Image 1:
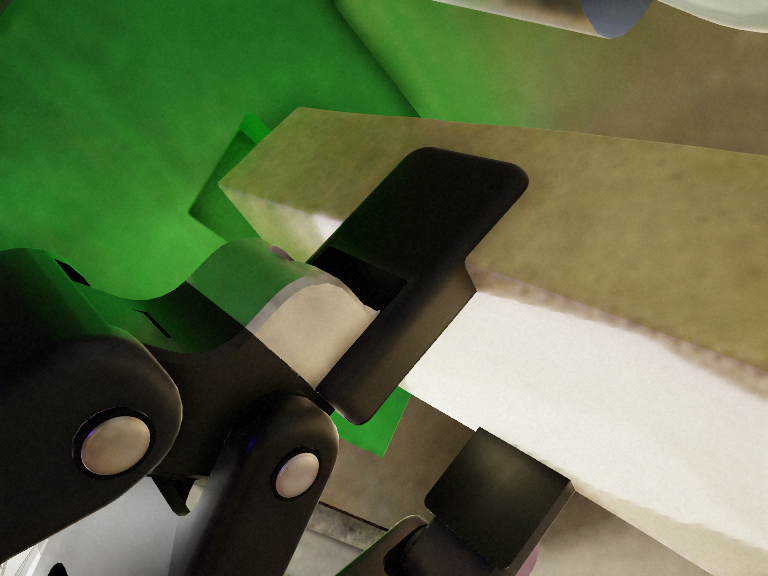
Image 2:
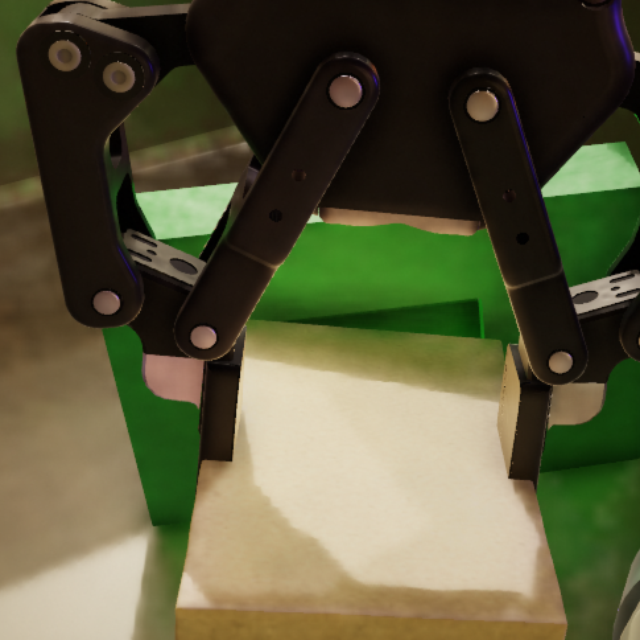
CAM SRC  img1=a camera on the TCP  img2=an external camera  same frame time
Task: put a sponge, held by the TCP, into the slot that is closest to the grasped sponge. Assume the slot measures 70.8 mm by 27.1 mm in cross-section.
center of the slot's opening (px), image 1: (322, 246)
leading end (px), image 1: (335, 254)
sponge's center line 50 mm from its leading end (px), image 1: (504, 324)
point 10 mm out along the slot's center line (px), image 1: (348, 250)
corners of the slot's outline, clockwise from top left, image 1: (249, 109), (415, 268), (377, 348), (185, 212)
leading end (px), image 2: (363, 369)
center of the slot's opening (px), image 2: (350, 356)
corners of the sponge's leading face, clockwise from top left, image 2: (230, 316), (501, 337), (488, 418), (225, 401)
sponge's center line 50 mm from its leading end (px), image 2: (365, 478)
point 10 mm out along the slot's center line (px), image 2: (352, 379)
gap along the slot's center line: 10.3 mm
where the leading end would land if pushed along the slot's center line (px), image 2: (361, 345)
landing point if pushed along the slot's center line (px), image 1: (308, 249)

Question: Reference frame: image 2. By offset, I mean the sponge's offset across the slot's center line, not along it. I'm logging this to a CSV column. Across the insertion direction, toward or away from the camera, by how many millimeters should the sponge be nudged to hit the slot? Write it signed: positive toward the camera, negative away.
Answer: -3.2

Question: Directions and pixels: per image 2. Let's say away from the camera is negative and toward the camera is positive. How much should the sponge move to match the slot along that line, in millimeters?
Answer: -3.2 mm

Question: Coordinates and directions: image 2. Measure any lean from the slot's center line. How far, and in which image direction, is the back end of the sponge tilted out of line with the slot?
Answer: 2.0° to the left

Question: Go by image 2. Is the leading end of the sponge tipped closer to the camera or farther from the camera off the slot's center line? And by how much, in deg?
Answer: farther, 8.5°

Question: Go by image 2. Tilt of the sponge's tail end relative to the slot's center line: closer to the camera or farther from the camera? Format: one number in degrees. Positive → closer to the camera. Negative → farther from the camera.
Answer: 8.5

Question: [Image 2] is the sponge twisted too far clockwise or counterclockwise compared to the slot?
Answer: clockwise

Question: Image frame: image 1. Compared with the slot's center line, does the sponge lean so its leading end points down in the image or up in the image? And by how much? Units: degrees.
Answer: up, 8.5°

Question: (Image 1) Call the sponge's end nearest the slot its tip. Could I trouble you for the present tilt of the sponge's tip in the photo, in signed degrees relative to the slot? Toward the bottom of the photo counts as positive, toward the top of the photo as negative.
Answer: -8.5°
